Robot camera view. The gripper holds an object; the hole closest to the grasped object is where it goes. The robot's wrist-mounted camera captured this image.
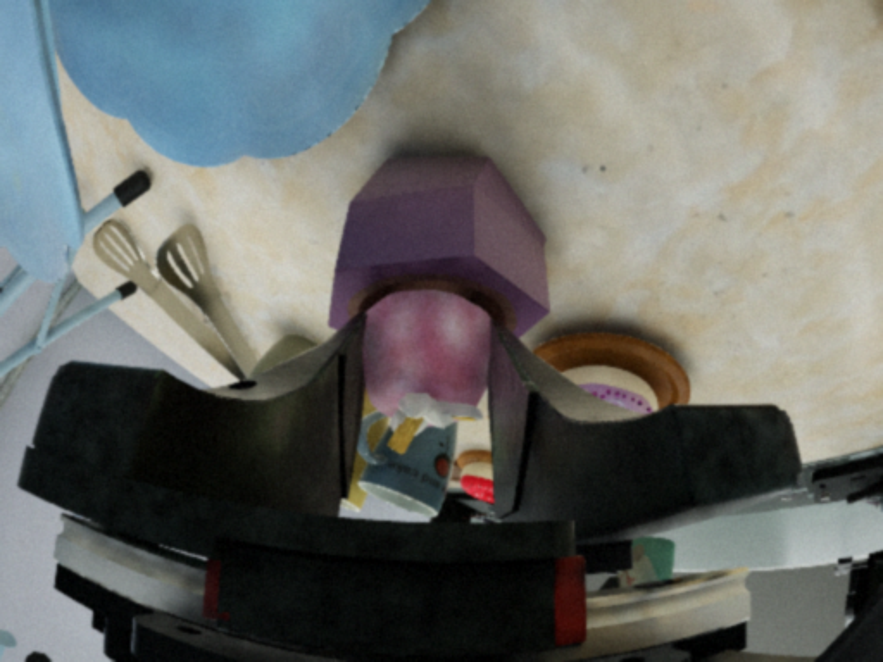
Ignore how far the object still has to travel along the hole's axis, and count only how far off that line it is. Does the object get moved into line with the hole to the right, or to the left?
right

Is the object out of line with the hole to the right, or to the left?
left

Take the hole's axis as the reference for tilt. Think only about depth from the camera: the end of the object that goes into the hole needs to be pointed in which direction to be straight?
Toward the camera

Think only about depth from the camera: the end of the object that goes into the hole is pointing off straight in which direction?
Away from the camera

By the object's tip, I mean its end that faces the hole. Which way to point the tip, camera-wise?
Toward the camera.
